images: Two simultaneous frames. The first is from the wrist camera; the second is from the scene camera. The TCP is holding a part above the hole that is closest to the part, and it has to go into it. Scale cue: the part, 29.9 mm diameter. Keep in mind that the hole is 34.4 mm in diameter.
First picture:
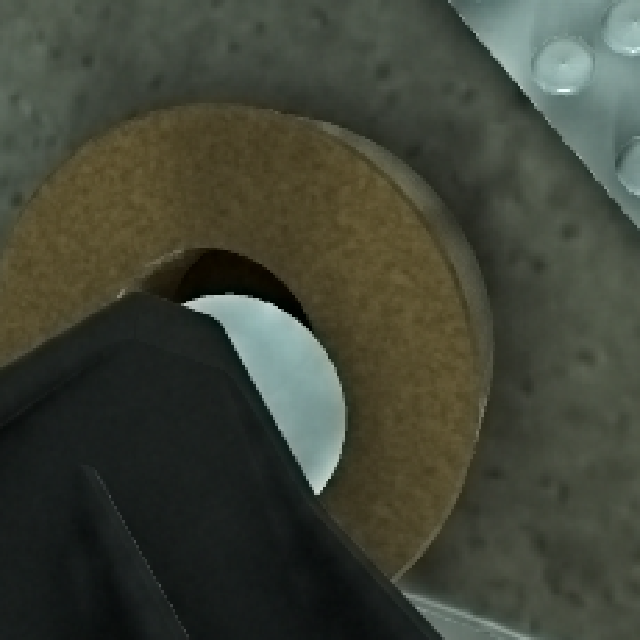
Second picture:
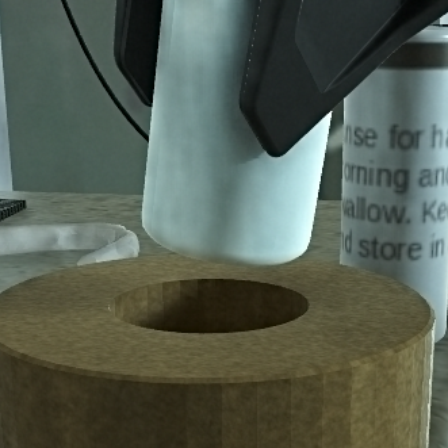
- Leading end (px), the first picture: (243, 397)
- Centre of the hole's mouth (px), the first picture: (206, 364)
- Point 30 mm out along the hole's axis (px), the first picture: (121, 412)
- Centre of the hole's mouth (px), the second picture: (209, 303)
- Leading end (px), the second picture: (224, 240)
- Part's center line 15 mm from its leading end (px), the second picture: (235, 157)
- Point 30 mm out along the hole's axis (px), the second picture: (206, 126)
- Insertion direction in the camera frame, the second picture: [-0.01, 0.94, 0.35]
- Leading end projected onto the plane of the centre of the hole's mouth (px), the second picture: (225, 290)
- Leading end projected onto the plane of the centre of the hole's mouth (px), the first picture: (262, 383)
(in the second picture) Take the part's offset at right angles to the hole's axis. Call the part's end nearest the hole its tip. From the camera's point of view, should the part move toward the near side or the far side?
Toward the near side.
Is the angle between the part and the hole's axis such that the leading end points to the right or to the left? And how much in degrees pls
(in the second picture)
8° left
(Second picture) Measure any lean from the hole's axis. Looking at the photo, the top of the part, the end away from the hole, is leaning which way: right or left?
right
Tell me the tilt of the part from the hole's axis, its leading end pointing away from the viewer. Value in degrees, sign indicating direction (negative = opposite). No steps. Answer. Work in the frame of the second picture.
6
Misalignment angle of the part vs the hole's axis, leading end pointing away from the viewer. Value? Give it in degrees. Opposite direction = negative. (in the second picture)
6
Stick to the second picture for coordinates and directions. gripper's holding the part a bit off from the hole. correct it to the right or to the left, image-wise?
to the left
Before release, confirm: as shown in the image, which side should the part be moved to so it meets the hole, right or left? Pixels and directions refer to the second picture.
Left
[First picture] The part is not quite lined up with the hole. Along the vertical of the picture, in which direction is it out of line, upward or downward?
Downward
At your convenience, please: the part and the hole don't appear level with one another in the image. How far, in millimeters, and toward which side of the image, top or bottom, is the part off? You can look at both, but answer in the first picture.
Toward the bottom, 2 mm
